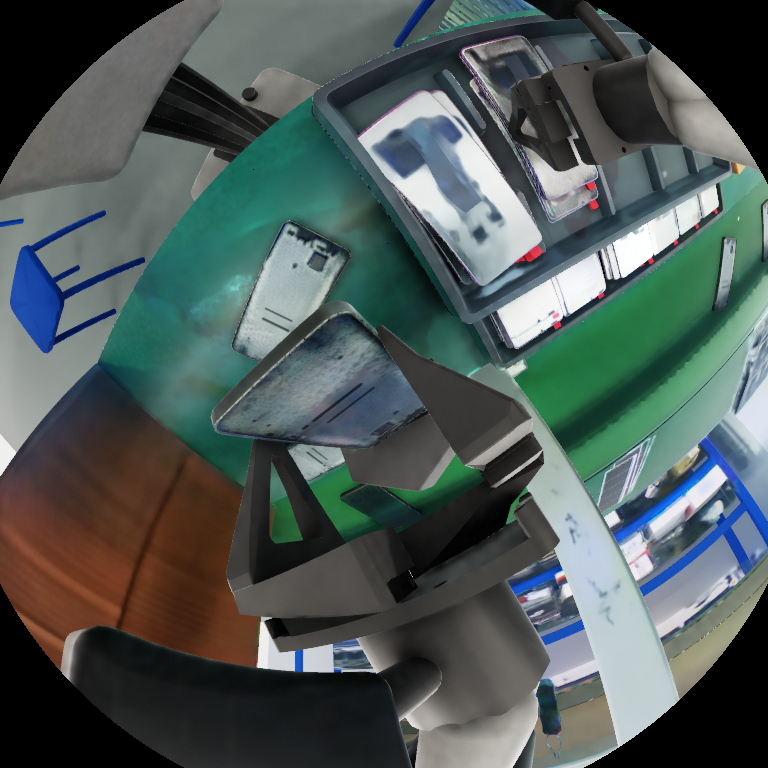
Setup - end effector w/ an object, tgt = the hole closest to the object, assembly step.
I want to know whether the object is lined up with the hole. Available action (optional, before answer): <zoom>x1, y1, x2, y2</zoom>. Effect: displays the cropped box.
<zoom>120, 220, 510, 610</zoom>
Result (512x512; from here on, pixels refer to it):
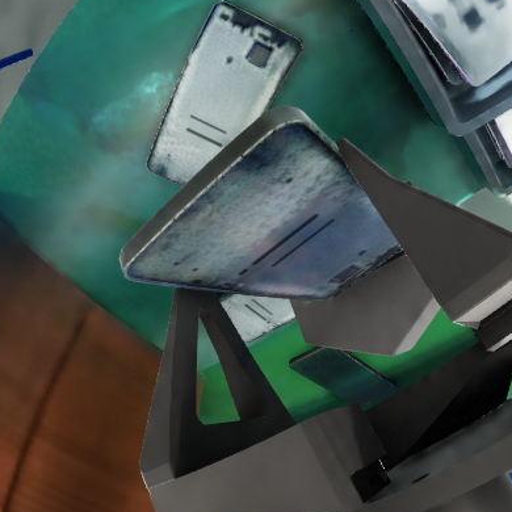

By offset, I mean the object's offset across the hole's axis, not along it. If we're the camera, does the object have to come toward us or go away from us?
away from us

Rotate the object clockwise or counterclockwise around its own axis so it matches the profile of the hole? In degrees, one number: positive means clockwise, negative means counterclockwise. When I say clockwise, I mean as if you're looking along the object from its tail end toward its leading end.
8

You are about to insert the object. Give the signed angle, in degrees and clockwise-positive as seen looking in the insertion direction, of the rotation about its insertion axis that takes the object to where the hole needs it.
+8°

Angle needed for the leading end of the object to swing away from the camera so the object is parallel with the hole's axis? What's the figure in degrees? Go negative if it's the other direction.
-1
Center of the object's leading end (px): (371,264)
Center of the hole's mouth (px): (354,270)
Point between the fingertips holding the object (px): (260,217)
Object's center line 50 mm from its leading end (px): (341,254)
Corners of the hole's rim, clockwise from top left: (302,287), (403,234), (411,250), (308,303)
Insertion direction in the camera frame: [0.39, 0.23, 0.89]
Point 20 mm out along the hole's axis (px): (342,267)
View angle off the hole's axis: 23 degrees
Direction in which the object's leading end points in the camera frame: [0.37, 0.23, 0.90]
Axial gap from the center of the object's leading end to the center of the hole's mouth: 13.6 mm
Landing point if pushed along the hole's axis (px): (378,267)
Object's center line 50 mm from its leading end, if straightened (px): (339,253)
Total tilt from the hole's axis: 1 degree
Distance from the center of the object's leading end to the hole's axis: 17.1 mm
